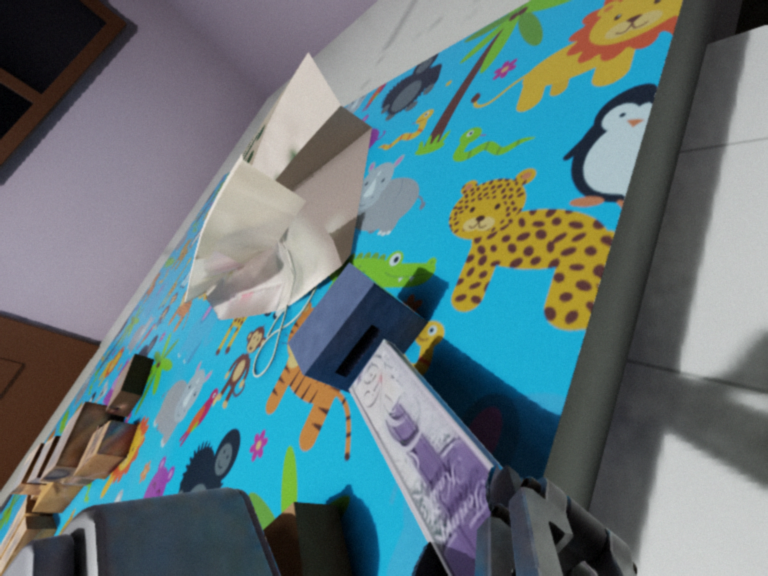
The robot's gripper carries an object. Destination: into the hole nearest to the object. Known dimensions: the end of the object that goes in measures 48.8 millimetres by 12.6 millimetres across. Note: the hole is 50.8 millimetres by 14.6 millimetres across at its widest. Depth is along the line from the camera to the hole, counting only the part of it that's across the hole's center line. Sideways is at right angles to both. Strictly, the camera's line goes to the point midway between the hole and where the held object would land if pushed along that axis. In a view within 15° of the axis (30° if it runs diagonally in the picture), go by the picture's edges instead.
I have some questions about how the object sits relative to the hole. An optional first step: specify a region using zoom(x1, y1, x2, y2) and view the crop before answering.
zoom(260, 250, 580, 570)
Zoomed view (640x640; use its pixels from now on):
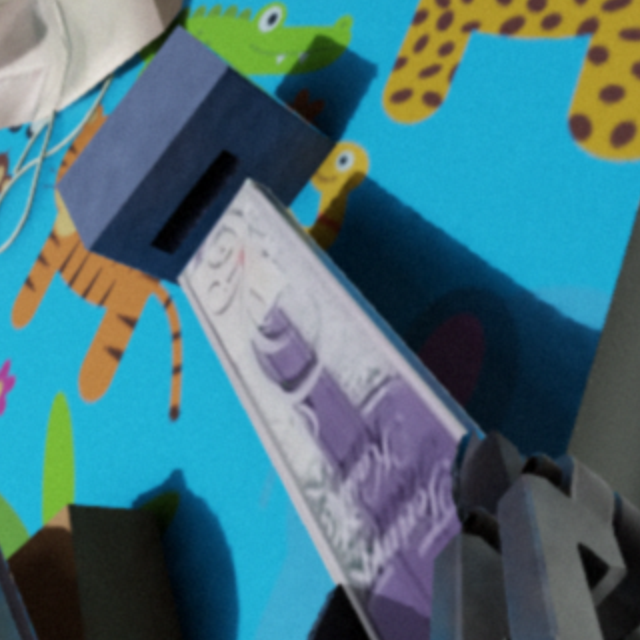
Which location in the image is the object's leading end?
[222, 232]
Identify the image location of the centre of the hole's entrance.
[197, 202]
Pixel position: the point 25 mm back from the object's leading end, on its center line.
[248, 270]
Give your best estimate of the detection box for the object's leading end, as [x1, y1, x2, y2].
[175, 177, 268, 286]
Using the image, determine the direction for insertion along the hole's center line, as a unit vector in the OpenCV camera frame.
[-0.48, -0.39, 0.79]
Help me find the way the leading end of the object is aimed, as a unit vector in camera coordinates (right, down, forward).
[-0.41, -0.35, 0.84]
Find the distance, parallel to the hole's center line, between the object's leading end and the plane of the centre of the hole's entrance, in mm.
23 mm
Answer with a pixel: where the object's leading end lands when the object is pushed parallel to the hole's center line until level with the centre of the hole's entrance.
[198, 201]
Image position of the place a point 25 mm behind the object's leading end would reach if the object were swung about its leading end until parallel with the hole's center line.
[253, 272]
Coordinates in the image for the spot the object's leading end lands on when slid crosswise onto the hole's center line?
[221, 233]
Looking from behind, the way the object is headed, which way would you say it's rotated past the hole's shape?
Counterclockwise.
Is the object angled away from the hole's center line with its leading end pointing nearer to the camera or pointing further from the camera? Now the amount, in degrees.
5° further
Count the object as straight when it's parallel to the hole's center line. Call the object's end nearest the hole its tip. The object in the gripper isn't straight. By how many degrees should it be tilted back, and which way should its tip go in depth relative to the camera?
5°, tip toward the camera
